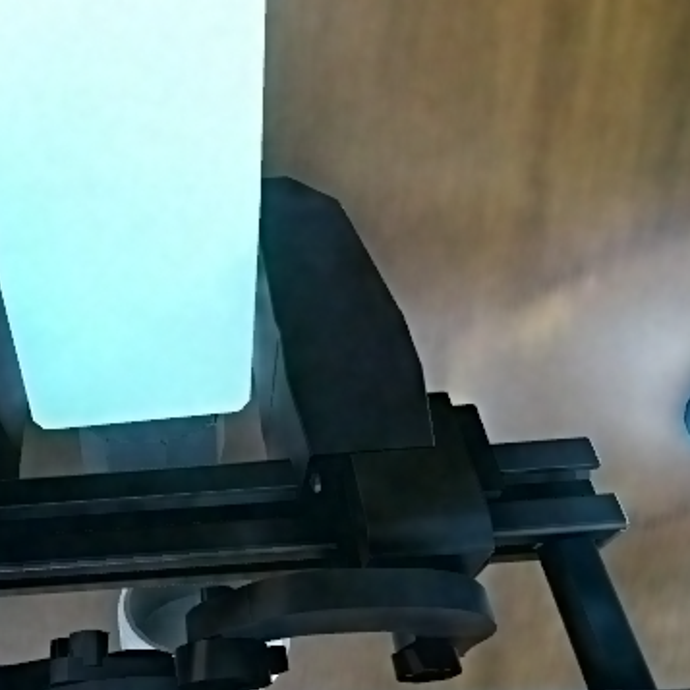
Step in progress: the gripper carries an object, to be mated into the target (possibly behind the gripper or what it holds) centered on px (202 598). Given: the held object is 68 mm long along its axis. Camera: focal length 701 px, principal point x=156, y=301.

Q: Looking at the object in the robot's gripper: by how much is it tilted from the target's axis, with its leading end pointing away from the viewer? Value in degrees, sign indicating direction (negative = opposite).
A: 0

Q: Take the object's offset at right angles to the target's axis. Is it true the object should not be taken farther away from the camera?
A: Yes

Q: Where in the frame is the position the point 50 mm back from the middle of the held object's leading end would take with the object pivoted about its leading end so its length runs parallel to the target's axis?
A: x=128, y=120

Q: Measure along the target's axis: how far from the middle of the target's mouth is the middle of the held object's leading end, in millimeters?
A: 25 mm

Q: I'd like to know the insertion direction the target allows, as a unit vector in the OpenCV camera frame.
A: [0.07, 0.96, 0.28]

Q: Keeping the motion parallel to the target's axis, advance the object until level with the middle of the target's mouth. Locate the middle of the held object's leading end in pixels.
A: x=165, y=588

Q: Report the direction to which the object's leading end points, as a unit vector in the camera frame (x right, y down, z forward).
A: [0.08, 0.96, 0.28]

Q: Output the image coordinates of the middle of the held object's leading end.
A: x=155, y=451
